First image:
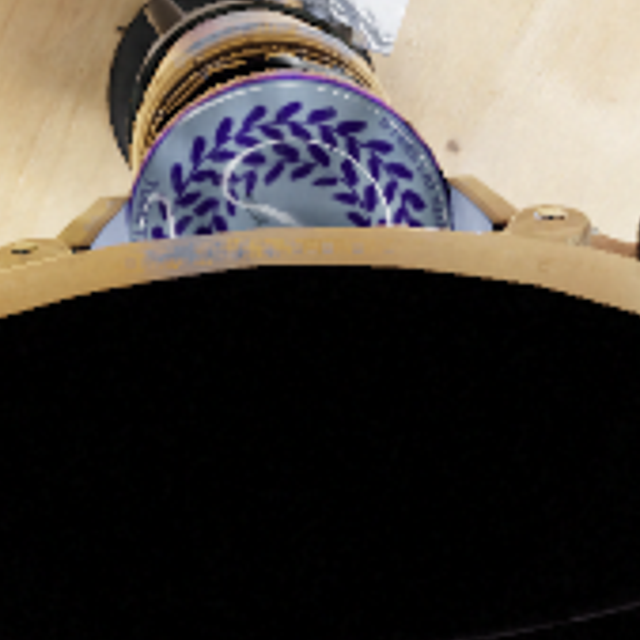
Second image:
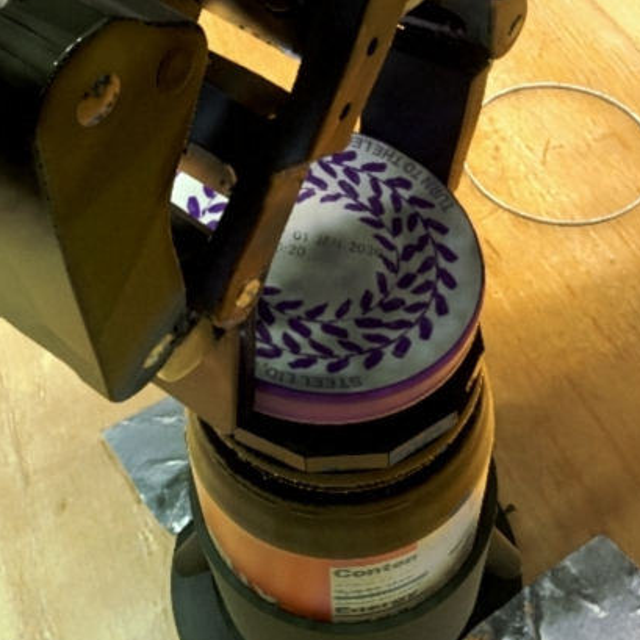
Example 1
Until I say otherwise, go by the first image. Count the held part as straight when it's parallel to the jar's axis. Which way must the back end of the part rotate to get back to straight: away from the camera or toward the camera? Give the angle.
Away from the camera, 10°
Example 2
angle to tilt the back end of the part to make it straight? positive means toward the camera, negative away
-10°
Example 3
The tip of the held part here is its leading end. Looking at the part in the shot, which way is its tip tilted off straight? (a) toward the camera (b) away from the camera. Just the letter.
b
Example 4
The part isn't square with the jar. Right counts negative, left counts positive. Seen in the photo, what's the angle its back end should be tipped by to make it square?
-3°
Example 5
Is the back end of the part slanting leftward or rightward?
It slants leftward.
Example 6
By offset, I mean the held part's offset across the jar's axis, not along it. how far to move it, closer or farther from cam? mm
closer, 4.7 mm
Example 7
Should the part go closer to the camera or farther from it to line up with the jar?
Closer
